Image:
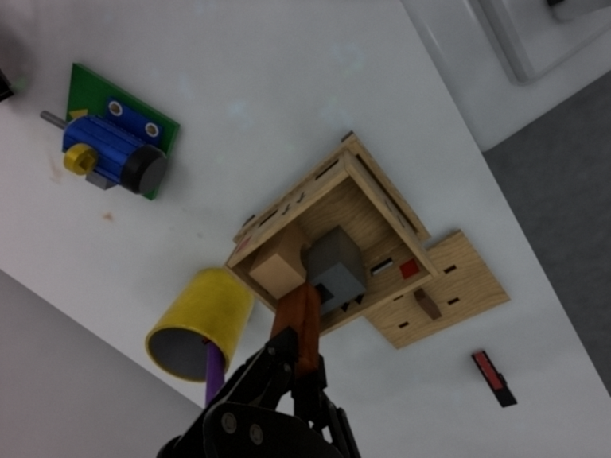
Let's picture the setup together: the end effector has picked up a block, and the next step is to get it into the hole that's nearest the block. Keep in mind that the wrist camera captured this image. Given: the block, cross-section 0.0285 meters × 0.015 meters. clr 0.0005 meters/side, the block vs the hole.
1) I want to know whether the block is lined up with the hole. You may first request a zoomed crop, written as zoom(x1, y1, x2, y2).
zoom(250, 260, 360, 370)
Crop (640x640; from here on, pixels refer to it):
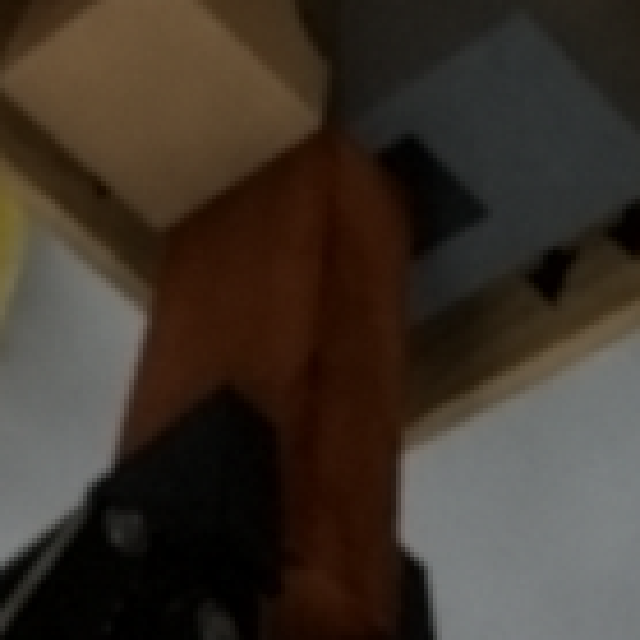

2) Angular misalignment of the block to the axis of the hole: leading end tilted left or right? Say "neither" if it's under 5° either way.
neither
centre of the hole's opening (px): (362, 228)

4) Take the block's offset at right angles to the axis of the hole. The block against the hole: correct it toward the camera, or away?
away

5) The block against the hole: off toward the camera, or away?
toward the camera
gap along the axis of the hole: 1 mm
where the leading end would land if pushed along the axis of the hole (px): (289, 205)
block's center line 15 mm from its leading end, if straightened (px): (273, 300)

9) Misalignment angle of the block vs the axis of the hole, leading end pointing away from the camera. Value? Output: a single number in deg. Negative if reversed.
1

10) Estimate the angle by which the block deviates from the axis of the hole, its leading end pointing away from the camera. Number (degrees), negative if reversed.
1
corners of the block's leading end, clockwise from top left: (165, 226), (337, 116), (415, 195), (244, 299)
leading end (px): (288, 211)
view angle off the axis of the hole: 42°
